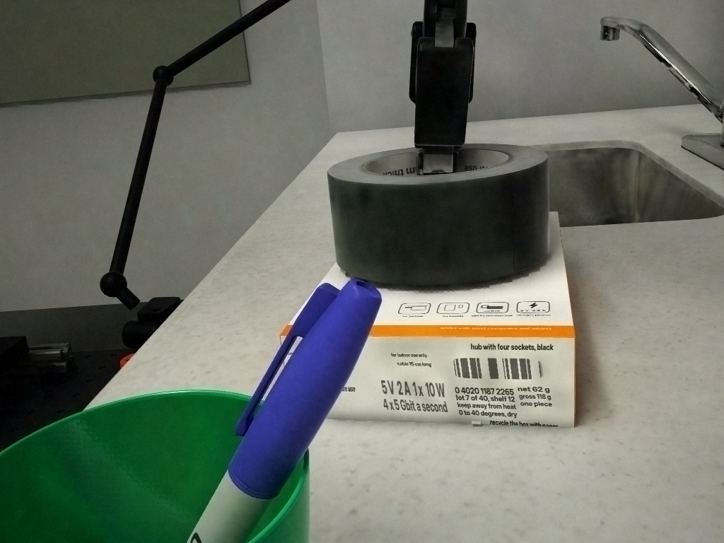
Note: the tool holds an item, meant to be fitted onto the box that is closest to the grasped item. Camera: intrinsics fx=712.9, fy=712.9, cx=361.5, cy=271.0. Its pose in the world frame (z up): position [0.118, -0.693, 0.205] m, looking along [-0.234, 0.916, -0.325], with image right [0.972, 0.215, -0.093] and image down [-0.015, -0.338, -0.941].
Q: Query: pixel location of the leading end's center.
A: [440, 250]
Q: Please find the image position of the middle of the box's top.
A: [445, 261]
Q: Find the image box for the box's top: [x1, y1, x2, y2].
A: [278, 211, 576, 337]
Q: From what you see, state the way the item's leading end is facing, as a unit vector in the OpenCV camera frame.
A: [0.09, 0.95, 0.31]
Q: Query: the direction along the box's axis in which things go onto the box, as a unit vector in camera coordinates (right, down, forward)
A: [0.09, 0.94, 0.32]
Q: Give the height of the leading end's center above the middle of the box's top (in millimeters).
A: 3.1 mm
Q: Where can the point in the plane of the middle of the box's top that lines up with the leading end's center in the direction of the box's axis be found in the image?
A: [441, 255]
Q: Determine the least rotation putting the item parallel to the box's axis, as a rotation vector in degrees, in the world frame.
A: [1, 0, 0]
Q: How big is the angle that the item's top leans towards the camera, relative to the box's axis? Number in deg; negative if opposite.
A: -1
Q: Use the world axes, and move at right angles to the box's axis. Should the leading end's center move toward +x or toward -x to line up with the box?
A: +x
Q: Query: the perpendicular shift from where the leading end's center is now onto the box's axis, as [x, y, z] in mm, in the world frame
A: [3.4, -10.4, 0.0]
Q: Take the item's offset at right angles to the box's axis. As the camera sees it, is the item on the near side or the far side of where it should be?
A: the far side
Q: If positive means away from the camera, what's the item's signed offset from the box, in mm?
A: +10.8 mm
